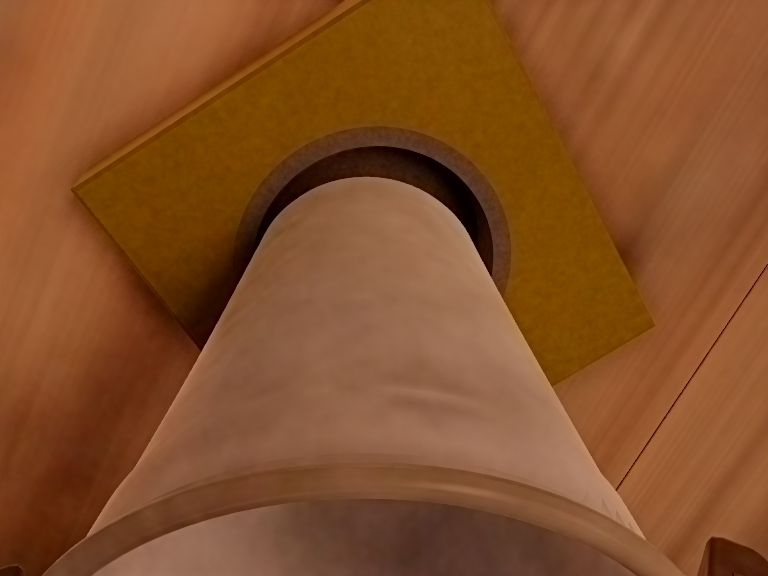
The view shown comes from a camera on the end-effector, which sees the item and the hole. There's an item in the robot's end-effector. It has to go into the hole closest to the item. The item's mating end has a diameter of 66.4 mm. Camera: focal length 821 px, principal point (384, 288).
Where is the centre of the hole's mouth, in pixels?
(375, 266)

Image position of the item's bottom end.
(367, 274)

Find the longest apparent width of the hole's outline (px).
242 px

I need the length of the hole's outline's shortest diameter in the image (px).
225 px

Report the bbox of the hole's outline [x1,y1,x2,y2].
[253, 146, 493, 373]

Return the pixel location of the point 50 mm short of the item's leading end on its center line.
(366, 390)

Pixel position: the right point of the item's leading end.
(473, 248)

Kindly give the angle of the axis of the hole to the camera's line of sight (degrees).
22 degrees

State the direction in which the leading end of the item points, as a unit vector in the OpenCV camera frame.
[-0.01, -0.54, 0.84]

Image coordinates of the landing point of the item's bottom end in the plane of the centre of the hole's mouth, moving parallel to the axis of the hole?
(364, 264)

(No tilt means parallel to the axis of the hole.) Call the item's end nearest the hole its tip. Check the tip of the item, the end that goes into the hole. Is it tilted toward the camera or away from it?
Toward the camera

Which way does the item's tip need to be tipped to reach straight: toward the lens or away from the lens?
Away from the lens, by 8°.

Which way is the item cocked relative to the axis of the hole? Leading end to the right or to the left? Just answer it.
Right

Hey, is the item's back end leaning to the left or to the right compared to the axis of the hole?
Left

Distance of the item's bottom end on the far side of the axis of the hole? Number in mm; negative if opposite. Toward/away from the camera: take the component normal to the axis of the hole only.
-1.6

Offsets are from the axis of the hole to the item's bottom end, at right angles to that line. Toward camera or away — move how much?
1.6 mm away from the camera.
